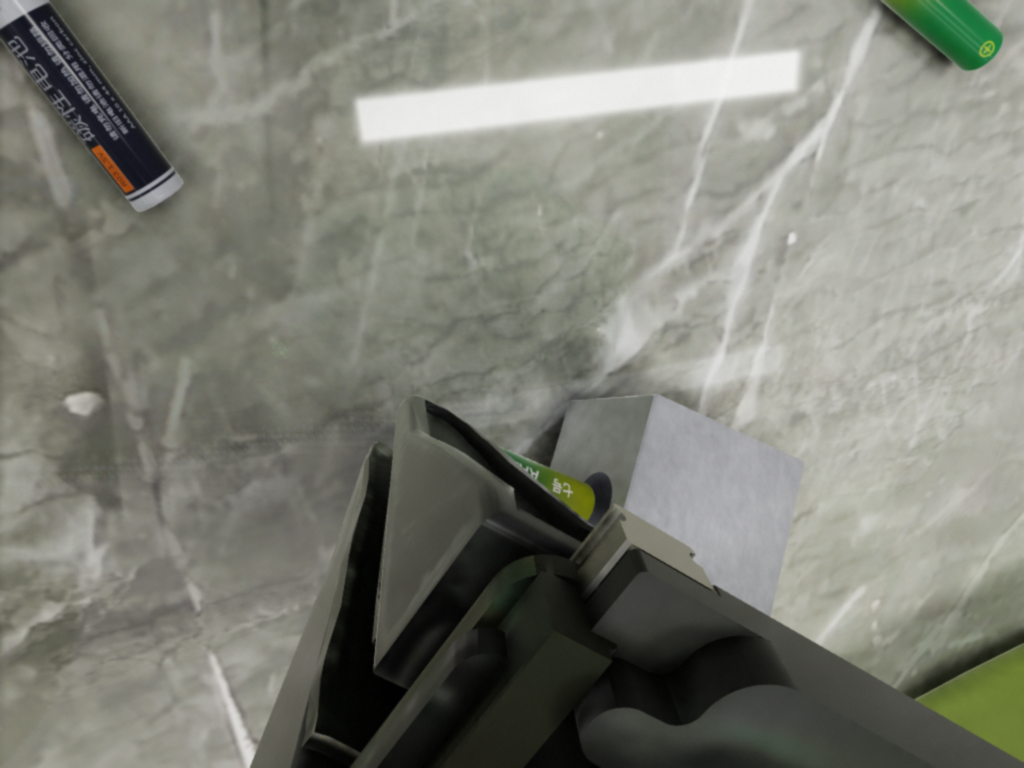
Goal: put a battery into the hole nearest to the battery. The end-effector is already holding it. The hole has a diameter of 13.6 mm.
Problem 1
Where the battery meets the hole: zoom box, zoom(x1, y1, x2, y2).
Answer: zoom(530, 440, 670, 580)
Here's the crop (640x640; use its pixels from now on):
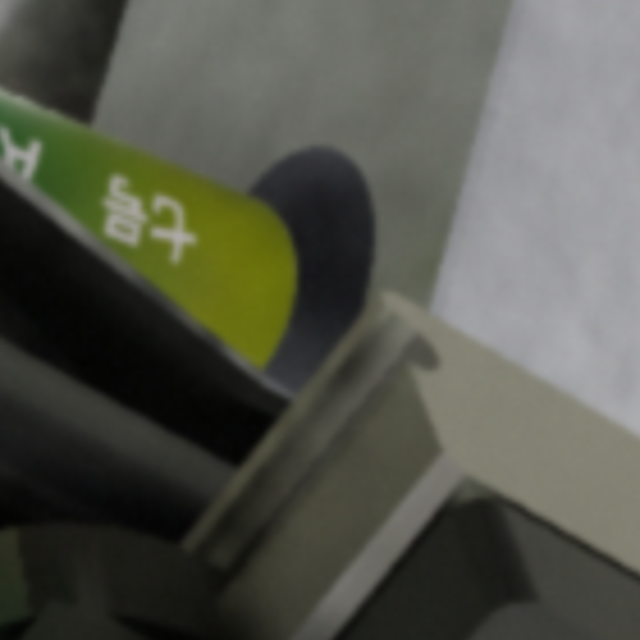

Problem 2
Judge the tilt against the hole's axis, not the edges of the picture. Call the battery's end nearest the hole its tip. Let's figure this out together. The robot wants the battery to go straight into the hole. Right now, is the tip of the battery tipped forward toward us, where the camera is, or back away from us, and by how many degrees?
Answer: Back away from us, 7.9 degrees.

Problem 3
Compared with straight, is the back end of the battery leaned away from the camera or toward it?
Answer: Toward the camera

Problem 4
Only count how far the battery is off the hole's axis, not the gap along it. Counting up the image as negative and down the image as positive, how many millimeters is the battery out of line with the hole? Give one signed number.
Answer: +1.8 mm

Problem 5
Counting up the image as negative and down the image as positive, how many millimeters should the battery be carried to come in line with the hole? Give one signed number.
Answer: -1.8 mm

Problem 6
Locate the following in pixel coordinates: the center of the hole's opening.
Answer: (284, 283)

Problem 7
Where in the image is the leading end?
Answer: (226, 303)

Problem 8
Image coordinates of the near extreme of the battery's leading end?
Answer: (293, 328)

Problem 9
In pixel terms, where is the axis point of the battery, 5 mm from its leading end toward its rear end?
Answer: (149, 272)

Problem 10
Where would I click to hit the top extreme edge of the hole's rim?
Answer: (331, 147)

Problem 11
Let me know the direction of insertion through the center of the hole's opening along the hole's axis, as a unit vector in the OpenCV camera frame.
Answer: [0.84, 0.35, 0.42]

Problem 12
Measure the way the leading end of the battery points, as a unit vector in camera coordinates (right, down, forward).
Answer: [0.76, 0.37, 0.54]

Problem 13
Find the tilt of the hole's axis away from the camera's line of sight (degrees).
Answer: 57.0

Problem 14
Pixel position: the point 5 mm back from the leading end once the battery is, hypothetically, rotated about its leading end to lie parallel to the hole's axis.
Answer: (140, 271)

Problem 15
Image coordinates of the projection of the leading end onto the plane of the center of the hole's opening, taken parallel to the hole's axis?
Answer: (271, 319)
